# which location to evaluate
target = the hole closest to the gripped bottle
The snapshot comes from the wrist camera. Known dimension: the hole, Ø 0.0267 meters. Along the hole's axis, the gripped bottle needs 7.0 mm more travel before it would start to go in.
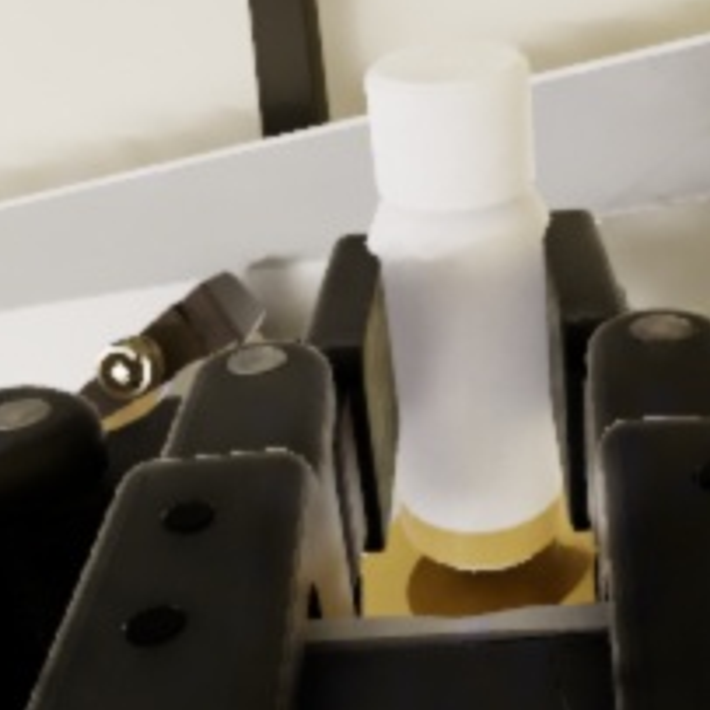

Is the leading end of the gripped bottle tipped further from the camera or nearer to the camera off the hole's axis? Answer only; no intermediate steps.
further

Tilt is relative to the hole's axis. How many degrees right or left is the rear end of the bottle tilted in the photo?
14° right.

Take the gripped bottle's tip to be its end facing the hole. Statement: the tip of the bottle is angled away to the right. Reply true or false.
false

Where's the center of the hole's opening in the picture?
(498, 565)

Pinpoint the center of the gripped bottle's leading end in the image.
(483, 524)

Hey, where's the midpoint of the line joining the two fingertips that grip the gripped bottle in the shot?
(468, 298)

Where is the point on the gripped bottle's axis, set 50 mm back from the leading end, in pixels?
(455, 175)

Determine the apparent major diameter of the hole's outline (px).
198 px

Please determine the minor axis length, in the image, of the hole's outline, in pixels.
119 px

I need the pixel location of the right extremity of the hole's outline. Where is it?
(589, 527)

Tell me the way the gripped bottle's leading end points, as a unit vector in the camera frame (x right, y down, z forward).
[0.09, 0.87, 0.49]

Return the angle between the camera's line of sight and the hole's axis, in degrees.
54°

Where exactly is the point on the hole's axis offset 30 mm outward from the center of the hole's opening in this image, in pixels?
(423, 382)

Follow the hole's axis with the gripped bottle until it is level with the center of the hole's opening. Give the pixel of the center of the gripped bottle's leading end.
(500, 565)

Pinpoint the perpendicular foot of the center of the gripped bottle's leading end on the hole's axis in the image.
(482, 525)

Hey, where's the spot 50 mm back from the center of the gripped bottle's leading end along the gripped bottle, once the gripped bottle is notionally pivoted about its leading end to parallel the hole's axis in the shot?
(346, 187)
